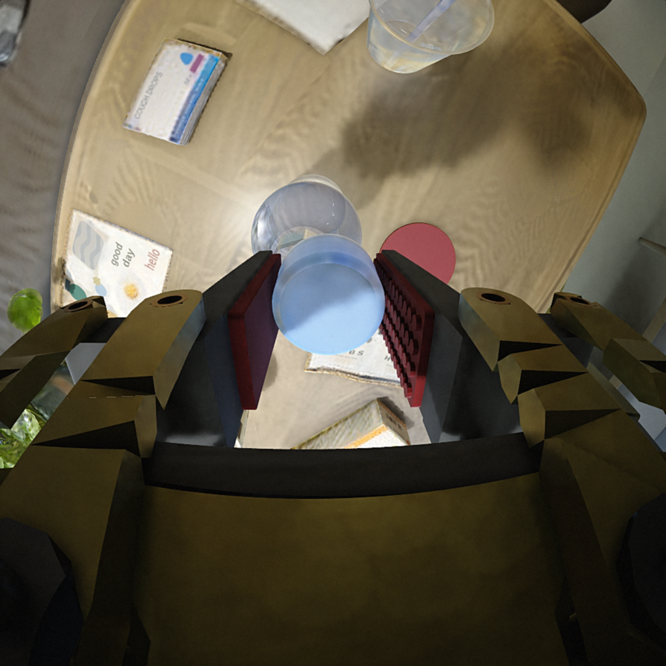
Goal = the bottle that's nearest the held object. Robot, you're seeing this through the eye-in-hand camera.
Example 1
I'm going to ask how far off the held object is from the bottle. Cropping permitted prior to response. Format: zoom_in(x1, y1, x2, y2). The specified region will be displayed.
zoom_in(210, 150, 450, 390)
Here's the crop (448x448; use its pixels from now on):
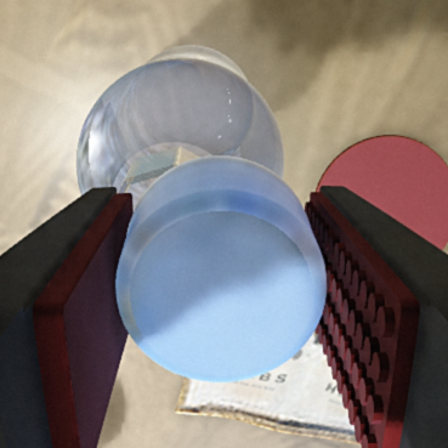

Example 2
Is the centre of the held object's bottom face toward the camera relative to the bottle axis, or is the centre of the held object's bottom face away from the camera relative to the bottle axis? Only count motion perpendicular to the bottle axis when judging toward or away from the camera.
toward

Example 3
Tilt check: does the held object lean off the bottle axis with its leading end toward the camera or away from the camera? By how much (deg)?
toward, 1°

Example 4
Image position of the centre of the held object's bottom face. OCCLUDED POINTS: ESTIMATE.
[219, 242]

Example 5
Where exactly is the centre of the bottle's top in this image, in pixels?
[169, 229]

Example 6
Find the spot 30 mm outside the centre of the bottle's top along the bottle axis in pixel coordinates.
[158, 292]

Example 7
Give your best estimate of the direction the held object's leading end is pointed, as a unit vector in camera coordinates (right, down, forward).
[-0.03, -0.50, 0.86]

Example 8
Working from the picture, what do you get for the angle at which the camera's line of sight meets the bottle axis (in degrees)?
19°

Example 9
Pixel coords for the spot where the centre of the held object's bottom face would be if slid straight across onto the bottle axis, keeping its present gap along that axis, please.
[165, 254]

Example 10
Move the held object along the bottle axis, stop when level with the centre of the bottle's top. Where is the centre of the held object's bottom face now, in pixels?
[217, 219]
